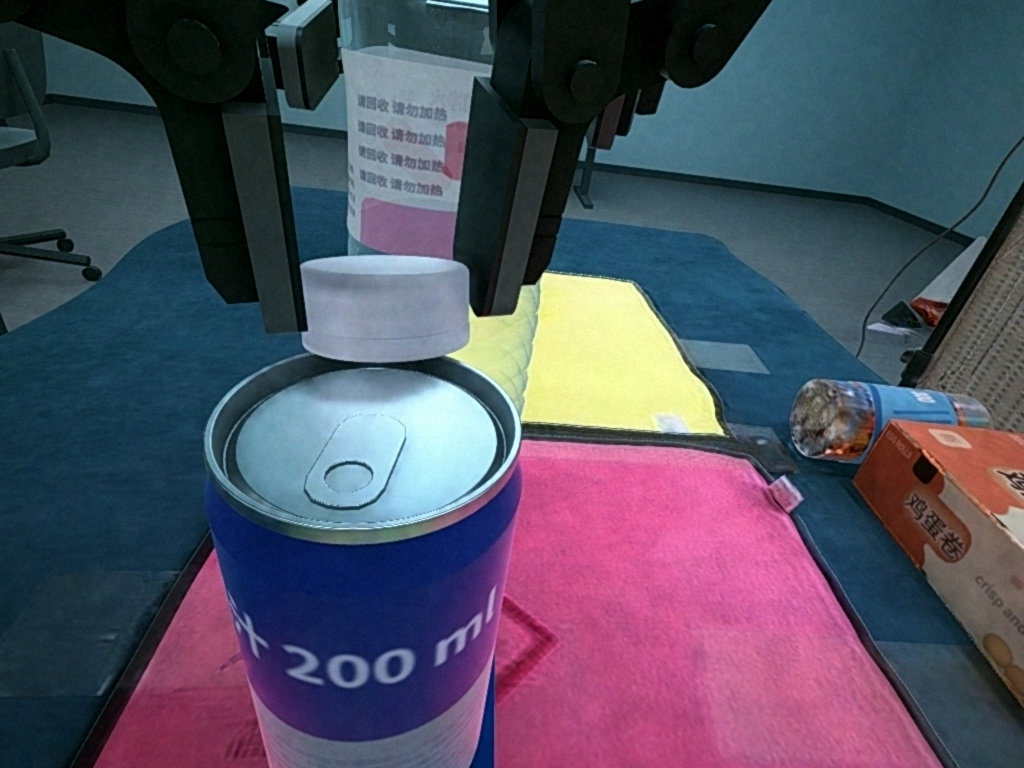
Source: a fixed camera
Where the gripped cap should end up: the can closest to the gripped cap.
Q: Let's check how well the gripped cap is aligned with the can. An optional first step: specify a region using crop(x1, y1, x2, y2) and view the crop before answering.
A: crop(0, 180, 550, 730)
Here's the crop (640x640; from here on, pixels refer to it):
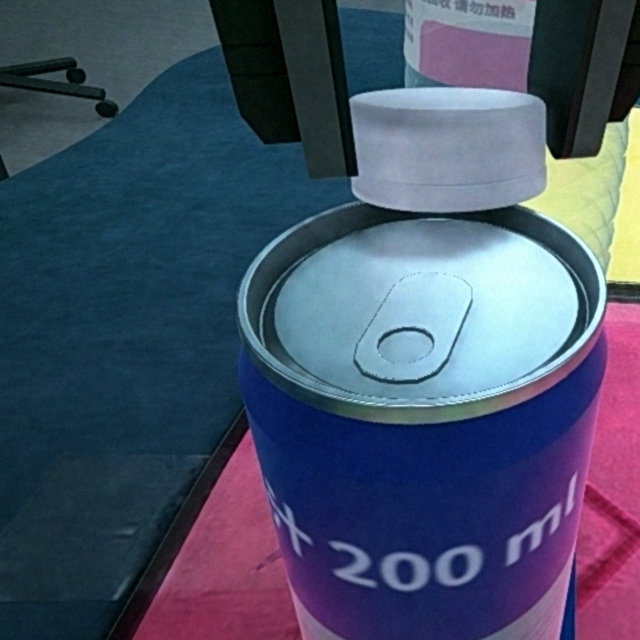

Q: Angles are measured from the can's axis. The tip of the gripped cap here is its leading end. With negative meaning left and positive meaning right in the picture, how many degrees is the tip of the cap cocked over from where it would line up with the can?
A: 2.3°

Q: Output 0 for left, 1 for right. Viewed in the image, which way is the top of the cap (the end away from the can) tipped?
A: 0

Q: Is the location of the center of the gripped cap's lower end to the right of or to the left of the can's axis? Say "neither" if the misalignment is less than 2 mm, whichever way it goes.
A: right

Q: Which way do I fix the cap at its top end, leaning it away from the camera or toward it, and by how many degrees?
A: Toward the camera, 13.1°

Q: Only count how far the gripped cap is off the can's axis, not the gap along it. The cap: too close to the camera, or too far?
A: Too far

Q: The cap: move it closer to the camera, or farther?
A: Closer

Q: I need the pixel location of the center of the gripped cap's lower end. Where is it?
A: (452, 185)

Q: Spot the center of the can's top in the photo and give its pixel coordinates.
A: (434, 288)

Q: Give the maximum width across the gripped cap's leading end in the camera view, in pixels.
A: 193

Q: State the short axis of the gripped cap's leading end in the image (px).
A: 48

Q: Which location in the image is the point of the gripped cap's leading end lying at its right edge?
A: (545, 182)

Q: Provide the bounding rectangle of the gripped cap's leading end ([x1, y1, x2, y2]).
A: [352, 164, 546, 212]

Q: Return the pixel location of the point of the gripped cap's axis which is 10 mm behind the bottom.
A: (450, 127)

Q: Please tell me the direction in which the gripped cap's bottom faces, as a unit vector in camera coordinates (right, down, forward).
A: [-0.03, 0.94, 0.33]

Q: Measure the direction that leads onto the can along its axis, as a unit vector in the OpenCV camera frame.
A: [-0.12, 0.85, 0.52]

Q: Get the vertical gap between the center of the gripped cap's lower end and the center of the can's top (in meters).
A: 0.0057

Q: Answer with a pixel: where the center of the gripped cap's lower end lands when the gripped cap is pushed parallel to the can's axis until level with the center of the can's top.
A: (452, 213)

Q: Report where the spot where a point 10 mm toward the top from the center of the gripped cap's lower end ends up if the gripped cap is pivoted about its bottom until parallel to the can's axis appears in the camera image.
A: (452, 131)
